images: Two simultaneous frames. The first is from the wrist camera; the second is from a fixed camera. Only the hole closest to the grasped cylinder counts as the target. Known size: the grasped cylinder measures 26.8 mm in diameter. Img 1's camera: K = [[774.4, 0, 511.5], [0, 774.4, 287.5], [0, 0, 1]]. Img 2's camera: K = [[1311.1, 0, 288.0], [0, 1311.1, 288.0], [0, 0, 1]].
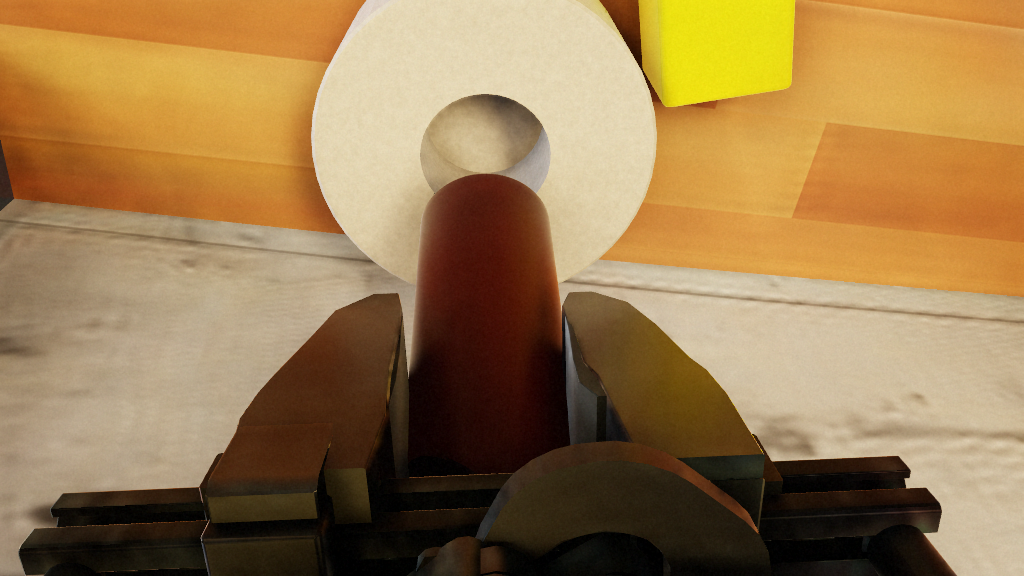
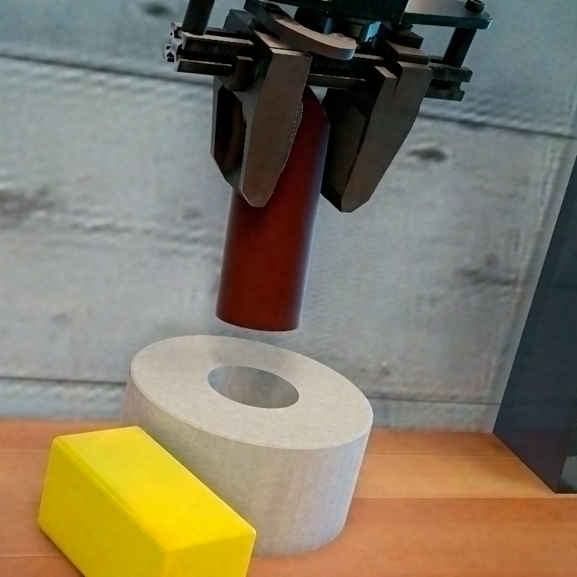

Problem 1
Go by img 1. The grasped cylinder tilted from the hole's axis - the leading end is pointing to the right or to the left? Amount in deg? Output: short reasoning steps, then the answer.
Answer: Leading end at (485, 226)
50 mm back along its center line: (490, 413)
If it were straight, that would be at (487, 380)
The difference has a component of 2.0 px to the right
At about 6.36 px/mm, that's 2.0 / 6.36 = 0.3 mm
Its back end leans asin(0.3 / 50) = 0° that way
Answer: 0°
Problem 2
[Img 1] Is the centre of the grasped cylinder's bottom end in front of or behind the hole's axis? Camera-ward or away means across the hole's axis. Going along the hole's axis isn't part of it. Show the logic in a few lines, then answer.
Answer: Img 1: leading end at (485, 226), hole at (485, 157)
Img 2: leading end at (257, 320), hole at (253, 386)
Let g be the gap along the axis, d the offset away from img 1's camera, and s the offset to the right in img 1
s ≈ -0.3 mm
In img 1 it looks 14.2 mm out along the axis: 0.39 g + 0.92 d = 14.2
In img 2 it looks 20.3 mm out along the axis: 0.92 g + 0.33 d - 0.22 s = 20.3
Solving: g = 19.4 mm, d = 7.2 mm
Answer: behind
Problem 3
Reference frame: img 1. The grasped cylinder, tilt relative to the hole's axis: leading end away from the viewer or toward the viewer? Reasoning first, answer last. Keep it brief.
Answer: Leading end at (485, 226)
50 mm back along its center line: (490, 413)
If it were straight, that would be at (487, 380)
The difference has a component of 35.2 px away from the viewer
At about 4.86 px/mm, that's 35.2 / 4.86 = 7.2 mm
Its back end leans asin(7.2 / 50) = 8° that way, so its leading end points toward the viewer
Answer: toward
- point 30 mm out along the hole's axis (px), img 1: (486, 219)
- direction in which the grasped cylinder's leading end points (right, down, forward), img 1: [-0.04, -0.66, 0.75]
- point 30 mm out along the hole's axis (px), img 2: (274, 298)
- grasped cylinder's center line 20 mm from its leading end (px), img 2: (266, 258)
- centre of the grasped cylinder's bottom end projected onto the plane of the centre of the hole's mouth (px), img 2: (243, 376)
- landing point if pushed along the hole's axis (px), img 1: (484, 186)
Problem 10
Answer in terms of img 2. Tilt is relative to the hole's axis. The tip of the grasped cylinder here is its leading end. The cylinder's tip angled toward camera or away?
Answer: toward
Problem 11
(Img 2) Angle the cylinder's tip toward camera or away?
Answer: away
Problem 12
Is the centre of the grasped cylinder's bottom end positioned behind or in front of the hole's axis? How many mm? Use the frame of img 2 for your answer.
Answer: 6.1 mm behind
